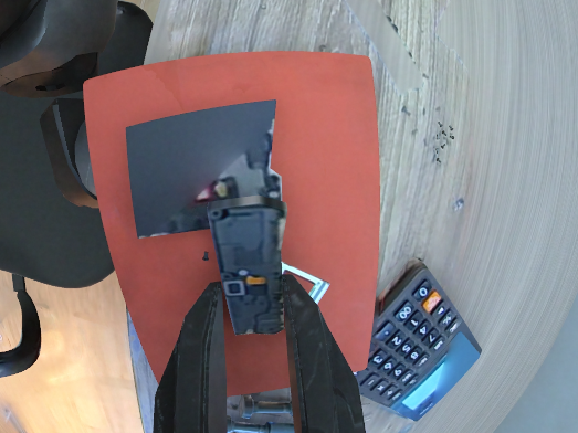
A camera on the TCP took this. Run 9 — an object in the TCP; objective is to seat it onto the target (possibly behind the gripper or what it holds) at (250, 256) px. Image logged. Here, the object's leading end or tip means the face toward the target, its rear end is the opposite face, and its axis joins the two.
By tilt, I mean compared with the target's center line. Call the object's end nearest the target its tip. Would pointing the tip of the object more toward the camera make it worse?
Yes

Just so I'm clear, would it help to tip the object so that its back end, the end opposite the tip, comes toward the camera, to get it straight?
Yes

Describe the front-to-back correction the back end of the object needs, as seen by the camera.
Leaning toward the camera

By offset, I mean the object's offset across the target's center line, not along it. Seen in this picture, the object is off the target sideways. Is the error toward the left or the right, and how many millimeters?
Toward the left, 0.8 mm

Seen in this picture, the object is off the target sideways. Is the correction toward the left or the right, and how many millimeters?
Toward the right, 0.8 mm

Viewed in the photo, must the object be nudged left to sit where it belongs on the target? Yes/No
No

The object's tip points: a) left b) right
b

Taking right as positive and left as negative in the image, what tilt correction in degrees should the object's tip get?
-9.4°

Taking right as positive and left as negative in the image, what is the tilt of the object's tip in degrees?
9.4°
